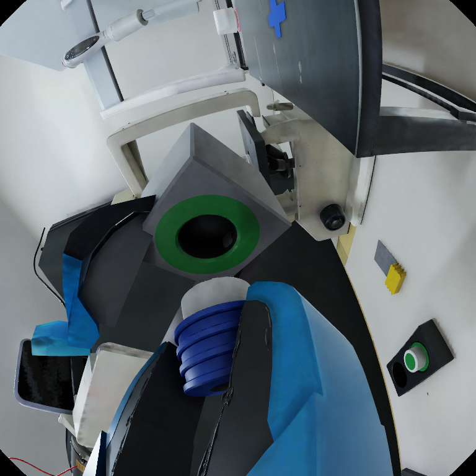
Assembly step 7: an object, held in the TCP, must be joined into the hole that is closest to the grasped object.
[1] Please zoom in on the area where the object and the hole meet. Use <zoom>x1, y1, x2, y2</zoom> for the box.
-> <zoom>70, 180, 280, 390</zoom>
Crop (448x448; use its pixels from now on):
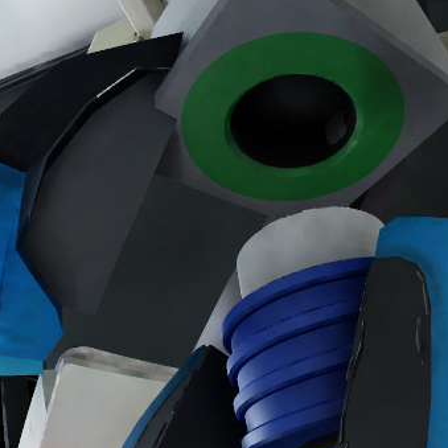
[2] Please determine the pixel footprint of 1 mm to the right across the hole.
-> 3.9
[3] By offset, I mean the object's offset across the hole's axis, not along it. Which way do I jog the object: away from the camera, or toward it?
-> toward
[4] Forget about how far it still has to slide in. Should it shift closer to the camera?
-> Yes
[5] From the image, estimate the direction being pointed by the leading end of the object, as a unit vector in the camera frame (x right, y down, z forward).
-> [-0.28, -0.66, 0.70]
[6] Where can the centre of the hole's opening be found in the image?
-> (293, 129)
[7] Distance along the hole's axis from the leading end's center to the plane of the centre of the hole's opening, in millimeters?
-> 35.8 mm
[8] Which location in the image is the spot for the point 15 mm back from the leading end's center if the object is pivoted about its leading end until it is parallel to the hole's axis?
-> (323, 316)
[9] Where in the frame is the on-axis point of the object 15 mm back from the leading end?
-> (330, 315)
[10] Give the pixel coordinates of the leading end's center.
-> (312, 252)
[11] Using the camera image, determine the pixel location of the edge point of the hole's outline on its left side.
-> (227, 139)
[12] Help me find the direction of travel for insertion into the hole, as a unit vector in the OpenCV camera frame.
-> [-0.20, -0.66, 0.72]
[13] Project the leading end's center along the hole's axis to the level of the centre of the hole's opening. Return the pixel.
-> (293, 135)
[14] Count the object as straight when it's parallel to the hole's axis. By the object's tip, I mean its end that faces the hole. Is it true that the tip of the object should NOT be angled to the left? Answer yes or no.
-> yes
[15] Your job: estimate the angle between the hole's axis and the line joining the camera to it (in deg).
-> 43°
